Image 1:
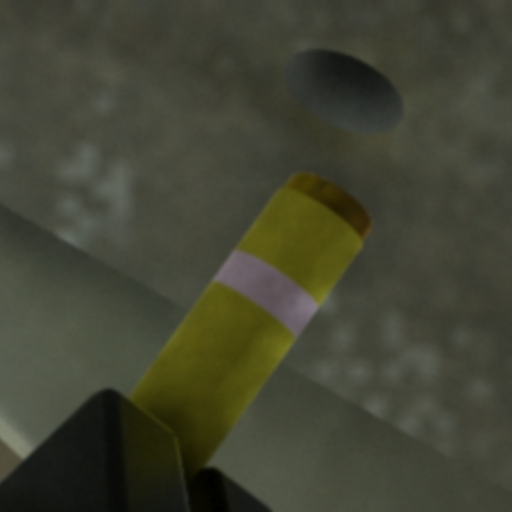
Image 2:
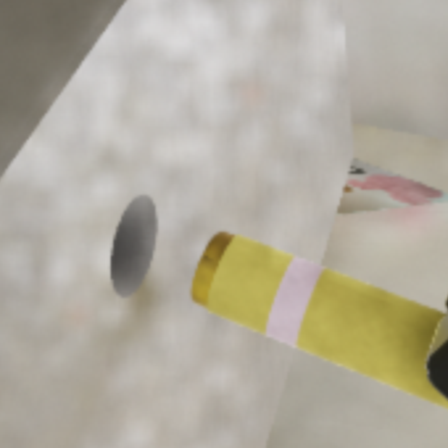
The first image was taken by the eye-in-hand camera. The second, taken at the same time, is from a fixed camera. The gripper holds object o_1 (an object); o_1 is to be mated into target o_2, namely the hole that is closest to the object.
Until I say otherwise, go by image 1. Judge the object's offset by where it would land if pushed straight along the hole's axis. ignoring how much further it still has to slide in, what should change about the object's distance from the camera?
make it closer
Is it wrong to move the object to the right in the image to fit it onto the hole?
Yes
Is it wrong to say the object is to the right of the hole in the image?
No
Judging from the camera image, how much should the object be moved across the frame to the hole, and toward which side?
3.3 mm toward the left
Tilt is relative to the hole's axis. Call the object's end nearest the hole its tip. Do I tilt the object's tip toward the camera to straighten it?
No.
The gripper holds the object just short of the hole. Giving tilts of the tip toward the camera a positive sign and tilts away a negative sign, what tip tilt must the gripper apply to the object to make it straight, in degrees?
-11°
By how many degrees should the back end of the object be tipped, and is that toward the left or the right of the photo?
7°, toward the right.
